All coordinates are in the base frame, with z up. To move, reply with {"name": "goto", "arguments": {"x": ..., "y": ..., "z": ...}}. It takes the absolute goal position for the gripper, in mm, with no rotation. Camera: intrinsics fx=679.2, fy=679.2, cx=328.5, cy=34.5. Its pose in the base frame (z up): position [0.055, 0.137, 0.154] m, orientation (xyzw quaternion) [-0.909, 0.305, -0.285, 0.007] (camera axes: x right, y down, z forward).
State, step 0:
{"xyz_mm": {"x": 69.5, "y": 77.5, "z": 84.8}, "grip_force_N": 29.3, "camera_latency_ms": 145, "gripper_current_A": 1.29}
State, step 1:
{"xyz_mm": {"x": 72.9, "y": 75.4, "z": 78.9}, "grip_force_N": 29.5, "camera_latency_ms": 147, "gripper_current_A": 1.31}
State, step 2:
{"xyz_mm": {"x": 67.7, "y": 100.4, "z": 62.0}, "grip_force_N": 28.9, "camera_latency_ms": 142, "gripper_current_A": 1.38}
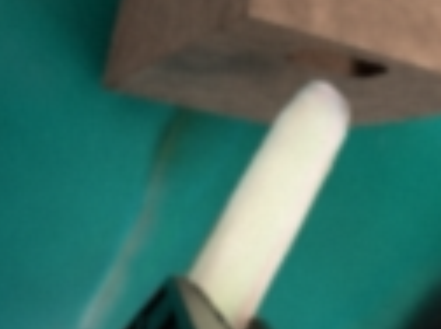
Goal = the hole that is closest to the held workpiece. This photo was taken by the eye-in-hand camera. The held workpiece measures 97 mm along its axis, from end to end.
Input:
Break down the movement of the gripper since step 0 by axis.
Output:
{"x": -1.8, "y": 22.9, "z": -22.8}
